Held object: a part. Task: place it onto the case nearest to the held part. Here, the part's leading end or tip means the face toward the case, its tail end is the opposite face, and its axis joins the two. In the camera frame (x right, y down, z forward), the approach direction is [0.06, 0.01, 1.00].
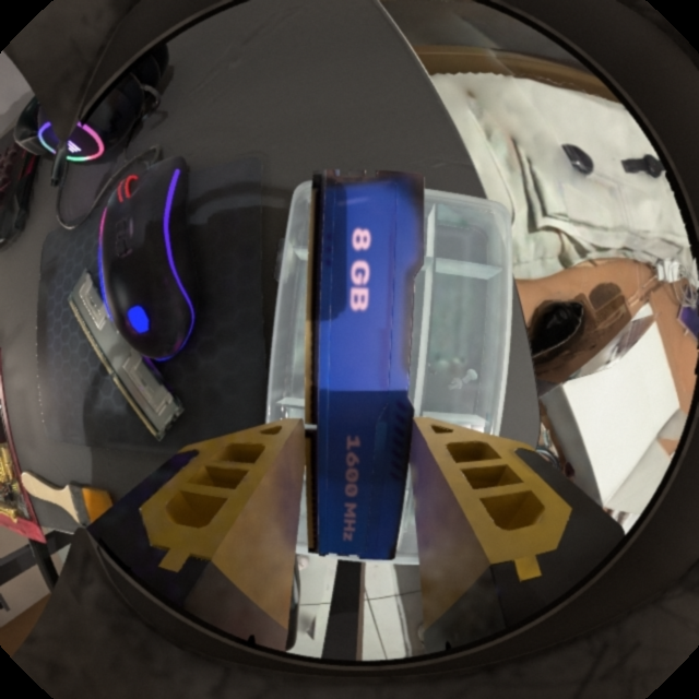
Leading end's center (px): (367, 389)
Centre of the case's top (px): (391, 383)
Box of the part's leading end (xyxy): [320, 176, 421, 550]
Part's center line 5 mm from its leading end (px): (367, 394)
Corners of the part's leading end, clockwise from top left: (328, 176), (421, 180), (394, 550), (320, 546)
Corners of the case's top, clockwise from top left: (294, 178), (512, 202), (468, 565), (261, 547)
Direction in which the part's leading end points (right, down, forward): [0.06, -0.14, 0.99]

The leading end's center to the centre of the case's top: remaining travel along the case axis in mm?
Can't tell exactly from nearly end-on: about 8 to 20 mm. A side view would settle it.
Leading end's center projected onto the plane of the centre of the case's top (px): (367, 385)
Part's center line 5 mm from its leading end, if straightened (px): (367, 391)

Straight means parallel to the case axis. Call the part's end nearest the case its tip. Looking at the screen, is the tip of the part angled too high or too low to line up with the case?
Too high

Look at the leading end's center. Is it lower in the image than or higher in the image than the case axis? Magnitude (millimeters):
0.5 mm lower

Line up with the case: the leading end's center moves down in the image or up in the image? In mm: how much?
0.5 mm up

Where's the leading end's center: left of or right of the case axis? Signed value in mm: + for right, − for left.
-8.3

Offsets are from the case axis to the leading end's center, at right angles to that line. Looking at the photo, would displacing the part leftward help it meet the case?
No

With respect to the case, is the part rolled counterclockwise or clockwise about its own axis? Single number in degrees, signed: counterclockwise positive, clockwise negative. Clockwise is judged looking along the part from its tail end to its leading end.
3

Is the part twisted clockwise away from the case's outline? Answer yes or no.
No
